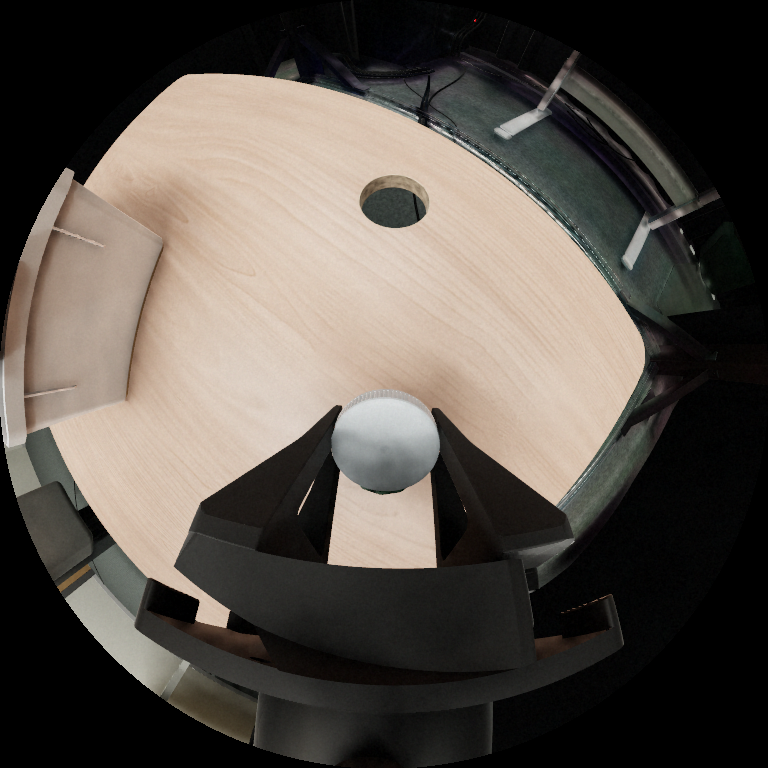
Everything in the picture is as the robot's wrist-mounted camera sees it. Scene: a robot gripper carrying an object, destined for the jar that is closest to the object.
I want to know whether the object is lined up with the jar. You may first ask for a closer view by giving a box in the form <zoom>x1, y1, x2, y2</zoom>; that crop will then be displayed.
<zoom>250, 290, 480, 520</zoom>
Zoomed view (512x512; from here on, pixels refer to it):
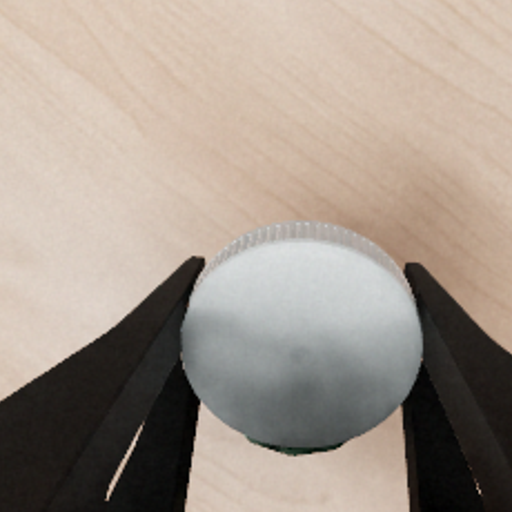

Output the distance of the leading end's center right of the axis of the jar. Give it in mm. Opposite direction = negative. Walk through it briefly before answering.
Leading end at (302, 329), jar at (299, 380)
Gap along the axis ≈ 9.7 mm
Pushed straight on, it lands at (302, 315)
Its miss has a component of 1.9 px right
Scale that way ≈ 5.1 px/mm
Offset = 1.9 / 5.1 = 0.4 mm
Answer: +0.4

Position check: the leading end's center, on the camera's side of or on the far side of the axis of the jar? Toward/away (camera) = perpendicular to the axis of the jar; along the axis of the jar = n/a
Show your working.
Leading end at (302, 329), jar at (299, 380)
Gap along the axis ≈ 9.7 mm
Pushed straight on, it lands at (302, 315)
Its miss has a component of 64.6 px towards the camera
Scale that way ≈ 4.8 px/mm
Offset = 64.6 / 4.8 = 13.5 mm
Answer: Camera's side

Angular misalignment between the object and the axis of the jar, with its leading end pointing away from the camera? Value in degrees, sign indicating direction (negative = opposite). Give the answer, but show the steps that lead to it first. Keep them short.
If it were straight, the object would be seen about 16° from end-on
It's seen about 29° from end-on
Its tail end leans 29 - 16 = 13° away from the camera, so its leading end points towards the camera
Answer: -13

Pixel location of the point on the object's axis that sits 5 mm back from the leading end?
(301, 343)

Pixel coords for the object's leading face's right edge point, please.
(416, 329)

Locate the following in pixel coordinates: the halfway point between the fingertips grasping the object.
(304, 282)

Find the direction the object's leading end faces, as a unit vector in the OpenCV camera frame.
[0.03, -0.30, 0.95]

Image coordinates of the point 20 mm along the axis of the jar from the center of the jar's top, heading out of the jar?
(299, 422)

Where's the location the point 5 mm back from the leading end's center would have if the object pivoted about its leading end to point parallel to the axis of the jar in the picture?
(302, 337)

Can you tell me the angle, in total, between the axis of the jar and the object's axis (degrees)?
13°
